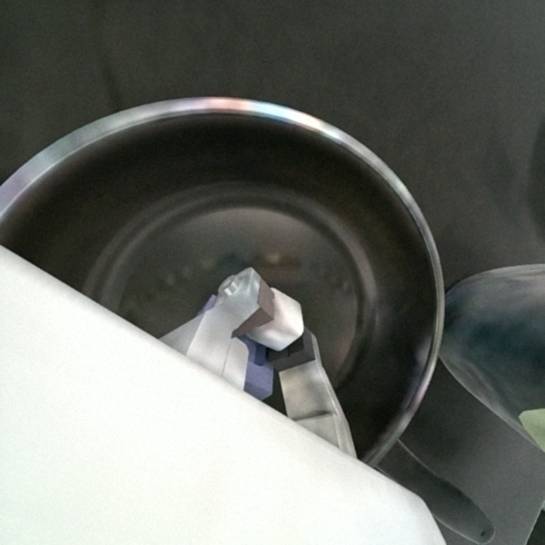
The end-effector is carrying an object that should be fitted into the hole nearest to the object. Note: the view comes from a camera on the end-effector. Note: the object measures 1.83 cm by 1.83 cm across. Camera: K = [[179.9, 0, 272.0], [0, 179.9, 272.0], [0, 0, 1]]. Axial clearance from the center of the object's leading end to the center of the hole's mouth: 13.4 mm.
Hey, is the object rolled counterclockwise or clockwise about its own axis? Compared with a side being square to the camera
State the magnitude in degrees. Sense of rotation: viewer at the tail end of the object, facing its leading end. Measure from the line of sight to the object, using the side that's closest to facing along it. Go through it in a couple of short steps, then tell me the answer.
Across its leading end, its midline runs from (246, 321) to (278, 337)
Square to the camera, that would run from (250, 314) to (275, 345)
So it's rolled about 33° counterclockwise
Final answer: counterclockwise, 33°
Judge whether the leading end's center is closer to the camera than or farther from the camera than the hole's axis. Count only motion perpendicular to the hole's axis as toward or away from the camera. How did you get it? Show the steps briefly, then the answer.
Leading end at (262, 329), hole at (250, 342)
Gap along the axis ≈ 13.4 mm
Pushed straight in, it lands at (247, 344)
Its miss has a component of 3.4 px closer to the camera
Scale that way ≈ 1.57 px/mm
Offset = 3.4 / 1.57 = 2.2 mm
Final answer: closer
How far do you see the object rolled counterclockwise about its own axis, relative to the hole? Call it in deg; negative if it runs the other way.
3
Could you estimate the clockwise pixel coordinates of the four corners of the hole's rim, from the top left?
(238, 319), (267, 335), (264, 368), (228, 351)
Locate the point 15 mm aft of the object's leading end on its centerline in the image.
(282, 311)
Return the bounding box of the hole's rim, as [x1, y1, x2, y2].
[228, 319, 267, 368]
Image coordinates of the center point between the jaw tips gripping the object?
(272, 310)
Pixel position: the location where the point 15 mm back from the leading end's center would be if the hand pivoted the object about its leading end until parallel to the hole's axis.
(282, 310)
